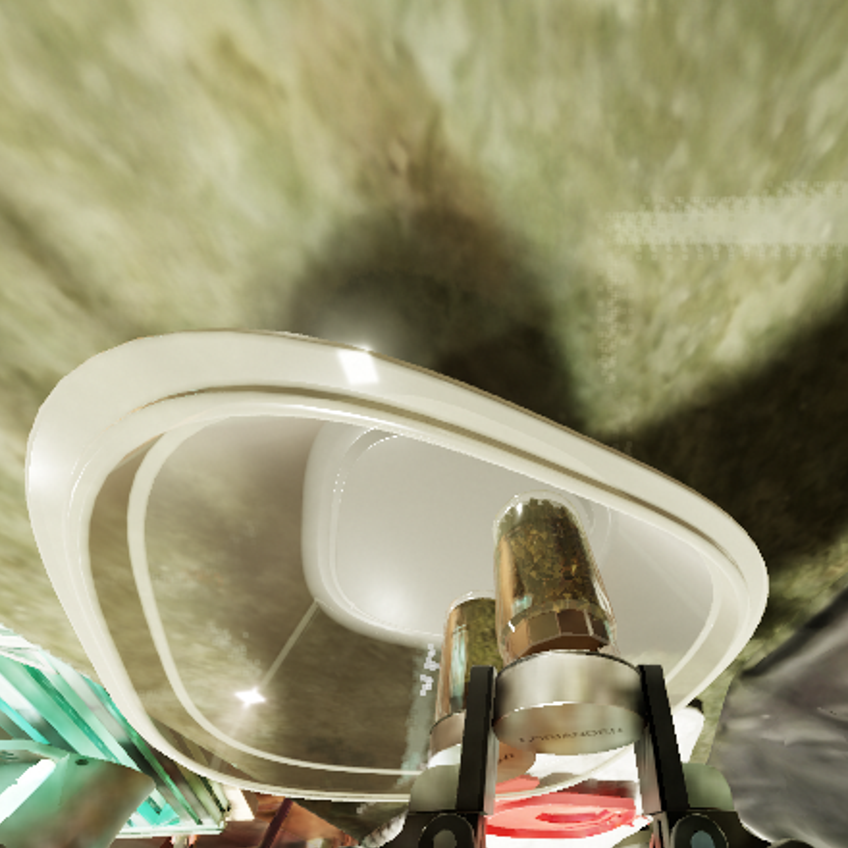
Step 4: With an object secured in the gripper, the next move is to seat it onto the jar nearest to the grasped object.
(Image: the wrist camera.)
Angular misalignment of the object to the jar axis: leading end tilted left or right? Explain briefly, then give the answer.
Leading end at (568, 686)
10 mm back along its center line: (569, 718)
If it were straight, that would be at (574, 716)
The difference has a component of 4.8 px left
At about 3.52 px/mm, that's 4.8 / 3.52 = 1.4 mm
Its tail end leans asin(1.4 / 10) = 8° that way, so its leading end points right
Answer: right
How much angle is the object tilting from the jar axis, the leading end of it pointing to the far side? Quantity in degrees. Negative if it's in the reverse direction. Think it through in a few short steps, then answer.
Leading end at (568, 686)
10 mm back along its center line: (569, 718)
If it were straight, that would be at (574, 716)
The difference has a component of 2.1 px to the far side
At about 1.72 px/mm, that's 2.1 / 1.72 = 1.2 mm
Its tail end leans asin(1.2 / 10) = 7° that way, so its leading end points to the near side
Answer: -7
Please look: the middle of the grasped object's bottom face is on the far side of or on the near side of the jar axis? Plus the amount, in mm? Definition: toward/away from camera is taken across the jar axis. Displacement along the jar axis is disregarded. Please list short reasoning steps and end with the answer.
Leading end at (568, 686), jar at (564, 672)
Gap along the axis ≈ 6.6 mm
Pushed straight on, it lands at (564, 668)
Its miss has a component of 3.8 px to the near side
Scale that way ≈ 1.83 px/mm
Offset = 3.8 / 1.83 = 2.1 mm
Answer: 2.1 mm to the near side
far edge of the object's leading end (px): (574, 713)
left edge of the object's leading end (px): (495, 690)
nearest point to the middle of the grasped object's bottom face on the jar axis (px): (567, 690)
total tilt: 11°
